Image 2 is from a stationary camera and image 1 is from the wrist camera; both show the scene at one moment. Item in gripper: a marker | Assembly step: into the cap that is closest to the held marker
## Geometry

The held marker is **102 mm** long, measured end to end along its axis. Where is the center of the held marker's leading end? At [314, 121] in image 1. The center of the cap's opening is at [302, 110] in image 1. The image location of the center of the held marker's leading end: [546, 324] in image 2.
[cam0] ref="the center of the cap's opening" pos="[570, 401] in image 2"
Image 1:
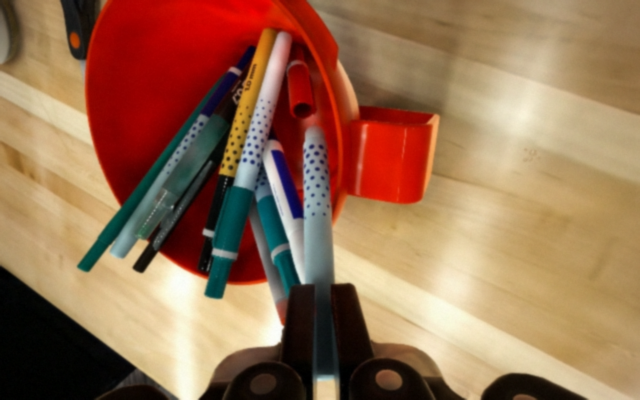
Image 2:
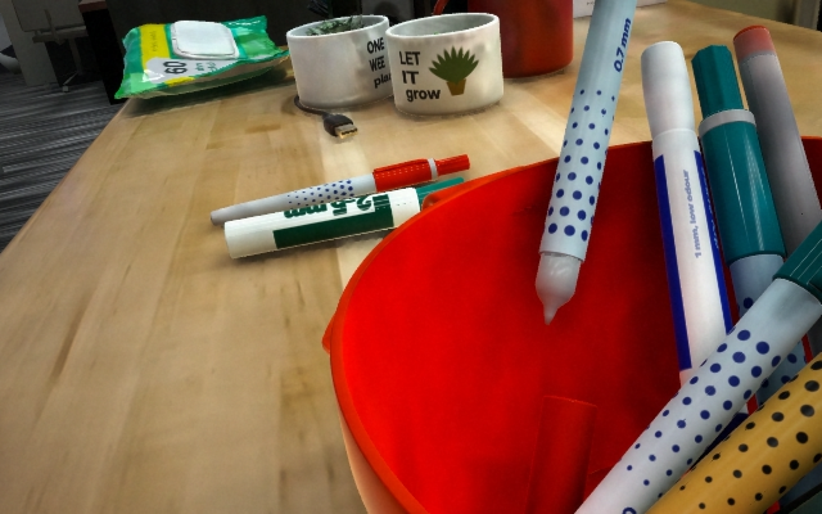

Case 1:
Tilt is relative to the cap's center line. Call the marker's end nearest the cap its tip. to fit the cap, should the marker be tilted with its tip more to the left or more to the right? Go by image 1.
left

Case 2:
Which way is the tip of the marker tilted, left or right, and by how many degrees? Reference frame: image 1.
Right, 4 degrees

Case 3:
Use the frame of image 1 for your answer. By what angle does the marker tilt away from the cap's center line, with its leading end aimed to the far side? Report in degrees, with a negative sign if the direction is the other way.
1

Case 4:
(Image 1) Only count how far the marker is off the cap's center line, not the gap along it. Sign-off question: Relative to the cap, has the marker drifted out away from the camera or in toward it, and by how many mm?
In toward the camera, 5.6 mm

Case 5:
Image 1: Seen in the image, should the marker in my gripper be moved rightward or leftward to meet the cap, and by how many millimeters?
Leftward, 4.8 mm

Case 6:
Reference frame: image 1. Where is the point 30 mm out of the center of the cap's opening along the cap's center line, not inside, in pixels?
[308, 156]

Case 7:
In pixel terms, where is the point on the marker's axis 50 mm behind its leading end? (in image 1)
[317, 216]

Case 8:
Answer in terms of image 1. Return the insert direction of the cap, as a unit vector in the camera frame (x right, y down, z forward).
[-0.11, -0.81, 0.58]

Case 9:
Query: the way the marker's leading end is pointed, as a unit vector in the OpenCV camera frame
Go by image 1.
[-0.03, -0.81, 0.59]

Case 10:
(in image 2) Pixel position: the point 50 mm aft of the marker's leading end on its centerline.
[592, 110]

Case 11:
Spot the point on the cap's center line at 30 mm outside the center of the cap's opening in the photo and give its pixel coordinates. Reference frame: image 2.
[592, 264]

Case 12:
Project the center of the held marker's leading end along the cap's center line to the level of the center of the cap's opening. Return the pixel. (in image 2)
[534, 393]

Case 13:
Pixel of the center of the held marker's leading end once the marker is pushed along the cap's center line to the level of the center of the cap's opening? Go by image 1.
[311, 99]

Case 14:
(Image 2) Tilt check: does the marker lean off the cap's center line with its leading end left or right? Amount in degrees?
left, 2 deg
